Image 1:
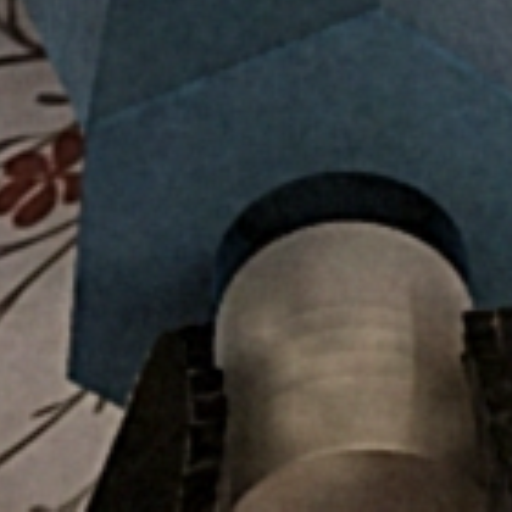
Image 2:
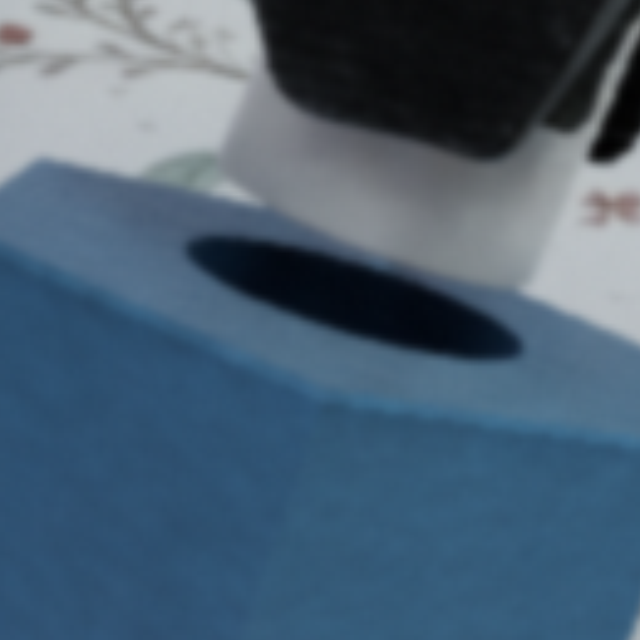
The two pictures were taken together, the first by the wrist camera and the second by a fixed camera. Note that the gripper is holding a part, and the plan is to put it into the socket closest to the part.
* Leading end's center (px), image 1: (345, 333)
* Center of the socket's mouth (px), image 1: (341, 279)
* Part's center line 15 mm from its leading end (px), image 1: (358, 505)
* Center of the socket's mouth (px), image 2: (359, 297)
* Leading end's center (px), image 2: (379, 222)
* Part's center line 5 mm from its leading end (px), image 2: (409, 149)
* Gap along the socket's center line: 5 mm
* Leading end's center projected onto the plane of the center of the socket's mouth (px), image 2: (353, 295)
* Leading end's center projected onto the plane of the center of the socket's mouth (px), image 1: (341, 283)

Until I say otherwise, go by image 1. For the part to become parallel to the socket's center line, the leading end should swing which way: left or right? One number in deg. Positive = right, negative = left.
0

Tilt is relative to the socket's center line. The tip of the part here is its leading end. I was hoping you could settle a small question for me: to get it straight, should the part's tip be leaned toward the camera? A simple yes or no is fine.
Yes

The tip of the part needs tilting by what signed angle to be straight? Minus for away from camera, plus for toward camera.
+4°

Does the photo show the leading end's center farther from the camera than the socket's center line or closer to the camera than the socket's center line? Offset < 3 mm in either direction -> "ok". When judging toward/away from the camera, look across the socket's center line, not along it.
ok
